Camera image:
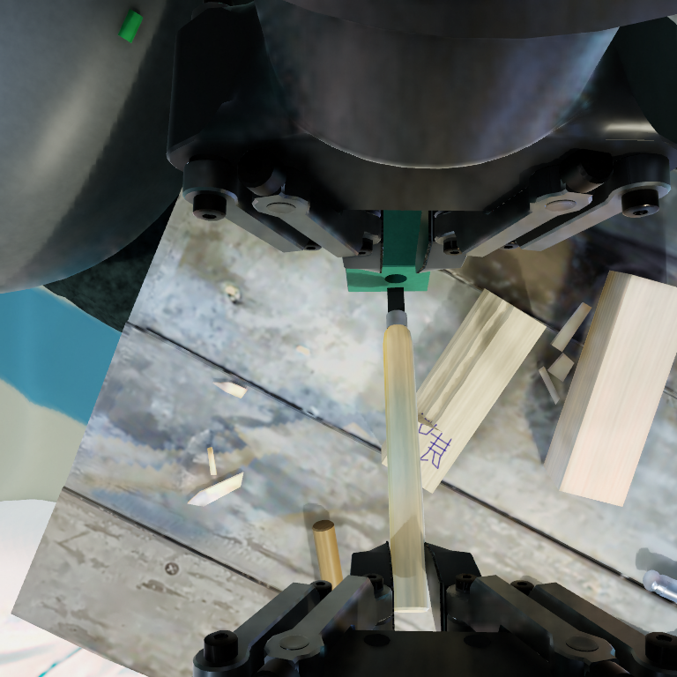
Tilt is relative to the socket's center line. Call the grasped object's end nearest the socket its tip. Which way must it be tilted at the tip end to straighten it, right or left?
right

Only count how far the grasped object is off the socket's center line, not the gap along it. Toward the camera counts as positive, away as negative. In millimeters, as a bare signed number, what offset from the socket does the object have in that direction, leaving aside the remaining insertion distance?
-4.7

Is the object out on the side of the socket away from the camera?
Yes

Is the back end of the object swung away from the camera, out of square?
No
